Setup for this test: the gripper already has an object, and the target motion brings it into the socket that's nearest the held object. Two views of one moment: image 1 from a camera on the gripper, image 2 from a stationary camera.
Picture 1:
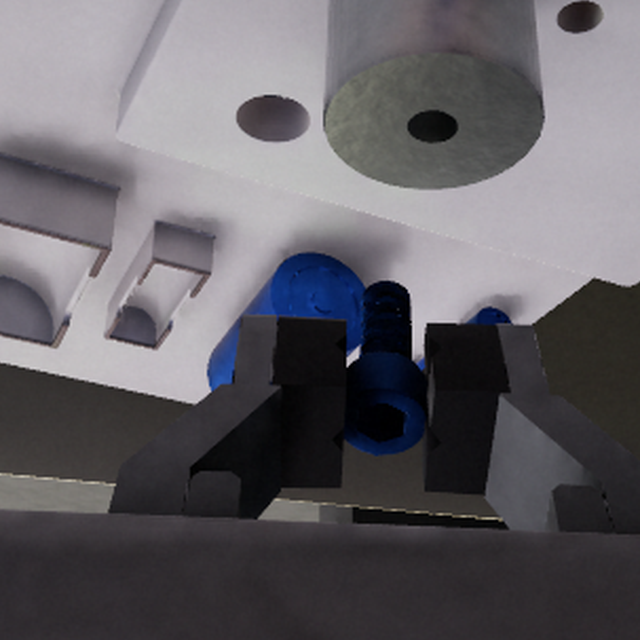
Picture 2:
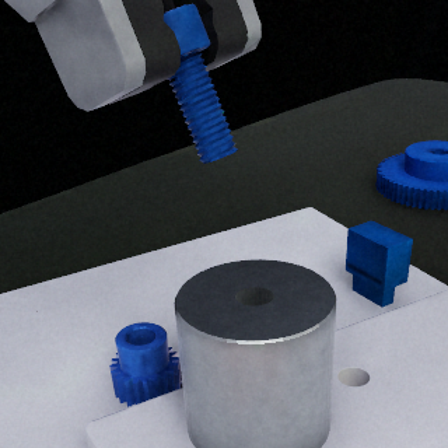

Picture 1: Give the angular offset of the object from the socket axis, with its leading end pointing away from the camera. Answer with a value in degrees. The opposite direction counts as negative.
23
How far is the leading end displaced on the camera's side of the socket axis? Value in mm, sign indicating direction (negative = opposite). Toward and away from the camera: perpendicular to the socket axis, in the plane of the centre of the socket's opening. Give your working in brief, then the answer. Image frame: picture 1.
Picture 1: leading end at (385, 298), socket at (432, 127)
Picture 2: leading end at (219, 157), socket at (254, 296)
Let g be the gap along the axis, d the offset away from picture 1's camera, and s the offset to the right in picture 1
s ≈ -8.0 mm
In picture 1 it looks 26.5 mm out along the axis: 0.78 g + 0.62 d + 0.02 s = 26.5
In picture 2 it looks 28.3 mm out along the axis: 0.86 g - 0.26 d + 0.43 s = 28.3
Solving: g = 36.2 mm, d = -2.5 mm
So: 2.5
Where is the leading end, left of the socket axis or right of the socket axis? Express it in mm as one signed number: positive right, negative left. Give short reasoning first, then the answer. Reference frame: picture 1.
Leading end at (385, 298), socket at (432, 127)
Gap along the axis ≈ 36.1 mm
Pushed straight in, it lands at (386, 118)
Its miss has a component of 45.8 px left
Scale that way ≈ 5.74 px/mm
Offset = 45.8 / 5.74 = 8.0 mm
So: -8.0
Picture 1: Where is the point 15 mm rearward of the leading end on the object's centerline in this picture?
(384, 360)
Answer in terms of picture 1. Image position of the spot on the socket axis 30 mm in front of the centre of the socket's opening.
(436, 273)
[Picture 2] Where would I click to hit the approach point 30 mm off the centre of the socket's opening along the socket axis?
(251, 175)
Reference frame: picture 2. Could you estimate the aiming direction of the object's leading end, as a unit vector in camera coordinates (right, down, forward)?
[0.38, 0.87, 0.33]
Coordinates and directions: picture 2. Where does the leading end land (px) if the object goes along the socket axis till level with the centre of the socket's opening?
(227, 309)
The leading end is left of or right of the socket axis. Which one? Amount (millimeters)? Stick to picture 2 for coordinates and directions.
6.5 mm left
